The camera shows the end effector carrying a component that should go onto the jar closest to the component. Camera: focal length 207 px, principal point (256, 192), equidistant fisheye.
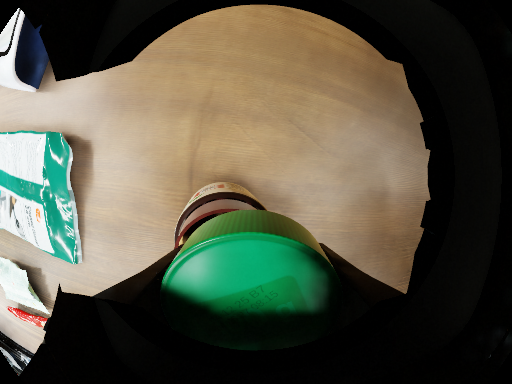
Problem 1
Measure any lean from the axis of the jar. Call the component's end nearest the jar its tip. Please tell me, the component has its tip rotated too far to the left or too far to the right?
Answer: Too far to the right.

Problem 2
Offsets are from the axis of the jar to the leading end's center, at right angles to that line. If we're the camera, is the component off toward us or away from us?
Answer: away from us

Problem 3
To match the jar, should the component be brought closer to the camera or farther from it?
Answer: Closer

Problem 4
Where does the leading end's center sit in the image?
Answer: (251, 281)

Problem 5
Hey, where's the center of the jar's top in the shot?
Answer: (229, 262)

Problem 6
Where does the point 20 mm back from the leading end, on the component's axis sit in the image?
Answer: (251, 311)

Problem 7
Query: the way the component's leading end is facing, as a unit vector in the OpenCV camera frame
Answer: [0.00, -0.18, 0.98]

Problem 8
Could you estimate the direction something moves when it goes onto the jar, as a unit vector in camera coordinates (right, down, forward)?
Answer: [-0.19, -0.17, 0.97]

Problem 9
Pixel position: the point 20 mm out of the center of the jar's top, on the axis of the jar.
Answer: (232, 284)

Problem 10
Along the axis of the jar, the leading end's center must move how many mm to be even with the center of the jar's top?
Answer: 18.7 mm

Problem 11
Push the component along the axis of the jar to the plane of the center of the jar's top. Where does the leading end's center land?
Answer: (245, 261)
